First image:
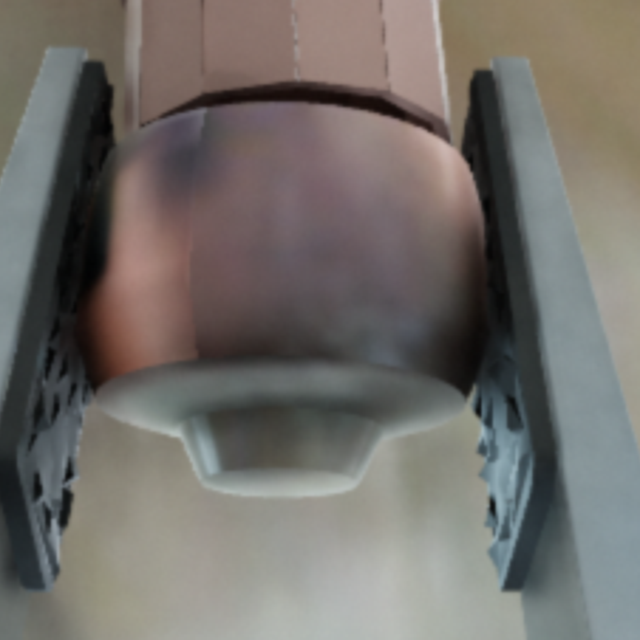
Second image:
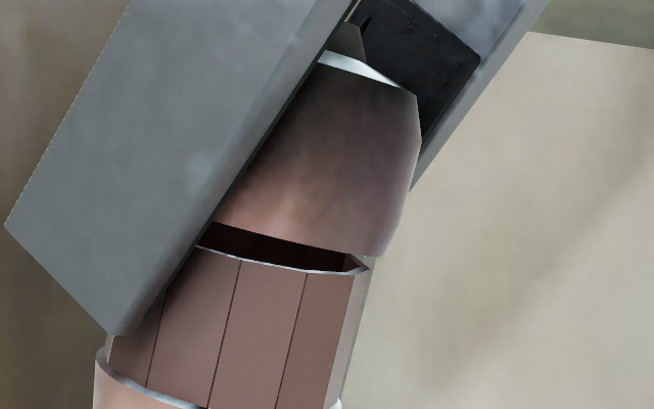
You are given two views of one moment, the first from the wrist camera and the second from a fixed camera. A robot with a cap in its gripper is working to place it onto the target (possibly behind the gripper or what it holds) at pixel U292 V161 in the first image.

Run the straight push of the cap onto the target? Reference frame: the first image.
No. Swing the cap's rear end 4.0 degrees to the right, pivoting on its leading end. Then push it straight on.
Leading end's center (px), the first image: (288, 187)
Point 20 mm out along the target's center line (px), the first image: (301, 344)
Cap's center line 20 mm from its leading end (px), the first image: (283, 374)
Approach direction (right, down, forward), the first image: [-0.07, -0.90, 0.43]
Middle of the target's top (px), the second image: (251, 240)
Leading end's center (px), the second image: (255, 220)
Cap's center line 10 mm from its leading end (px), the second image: (273, 153)
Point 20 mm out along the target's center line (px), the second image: (282, 104)
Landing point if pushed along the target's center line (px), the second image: (250, 239)
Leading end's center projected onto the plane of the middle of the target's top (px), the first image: (287, 162)
